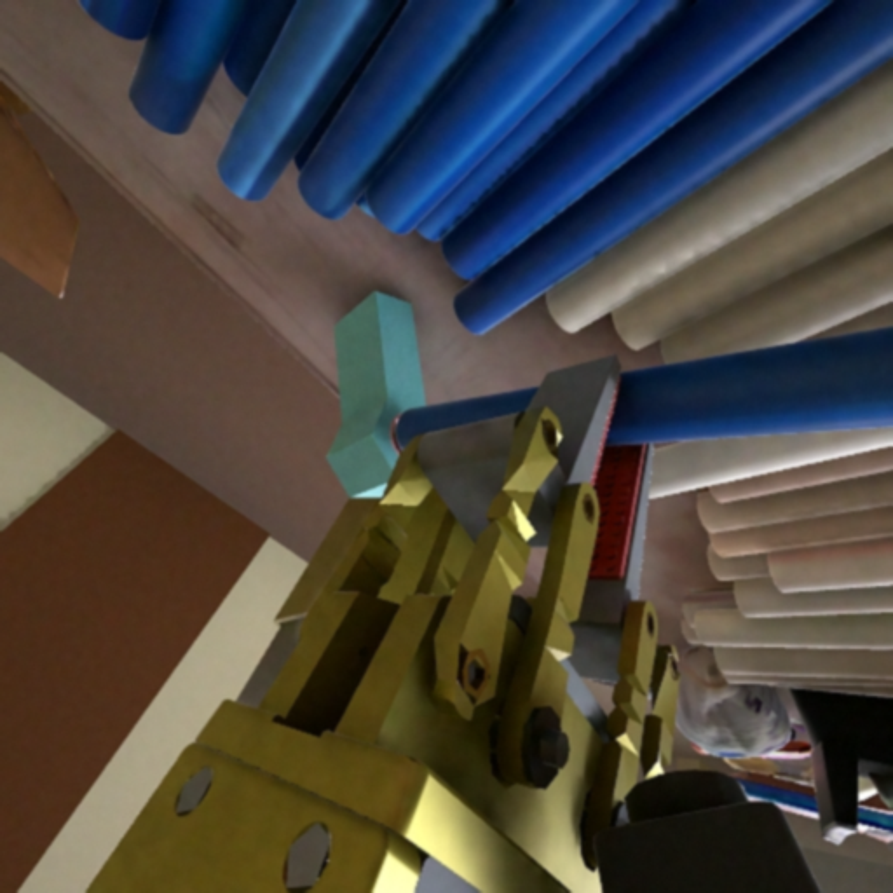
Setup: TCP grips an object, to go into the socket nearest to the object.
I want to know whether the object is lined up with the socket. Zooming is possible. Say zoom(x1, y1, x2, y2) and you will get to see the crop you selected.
zoom(300, 370, 480, 550)
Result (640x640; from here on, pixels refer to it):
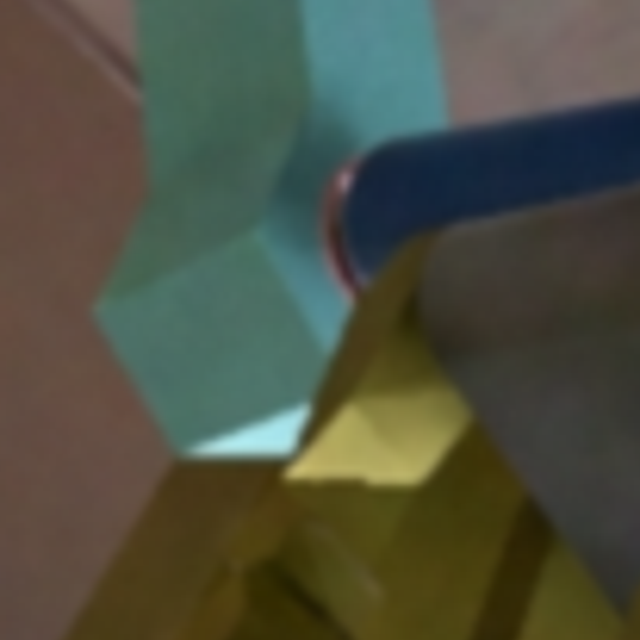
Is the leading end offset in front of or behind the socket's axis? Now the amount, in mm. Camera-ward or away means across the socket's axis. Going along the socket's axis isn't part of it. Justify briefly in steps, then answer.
Leading end at (404, 226), socket at (399, 244)
Gap along the axis ≈ 9.8 mm
Pushed straight in, it lands at (358, 248)
Its miss has a component of 39.4 px toward the viewer
Scale that way ≈ 5.45 px/mm
Offset = 39.4 / 5.45 = 7.2 mm
So: in front, 7.2 mm
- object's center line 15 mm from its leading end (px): (486, 216)
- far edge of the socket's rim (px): (455, 218)
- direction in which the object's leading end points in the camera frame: [-0.72, 0.06, 0.69]
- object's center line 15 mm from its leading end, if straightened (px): (481, 190)
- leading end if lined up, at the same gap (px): (446, 223)
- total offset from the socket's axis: 7.5 mm
